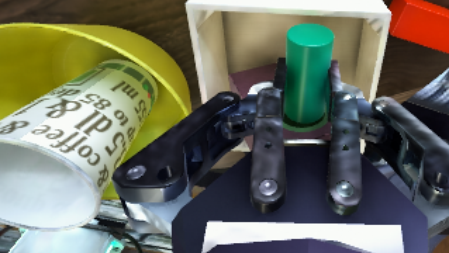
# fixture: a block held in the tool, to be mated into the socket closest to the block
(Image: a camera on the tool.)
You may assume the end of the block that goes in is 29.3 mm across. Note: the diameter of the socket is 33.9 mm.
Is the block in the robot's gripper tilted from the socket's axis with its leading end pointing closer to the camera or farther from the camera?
Farther
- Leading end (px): (304, 109)
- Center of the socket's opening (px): (301, 110)
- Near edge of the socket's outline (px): (301, 127)
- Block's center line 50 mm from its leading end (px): (307, 49)
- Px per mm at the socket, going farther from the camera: 0.9
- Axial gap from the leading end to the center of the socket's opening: 2 mm
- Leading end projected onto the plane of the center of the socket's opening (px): (304, 110)
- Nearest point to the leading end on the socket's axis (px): (302, 109)
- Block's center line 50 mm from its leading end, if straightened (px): (307, 46)
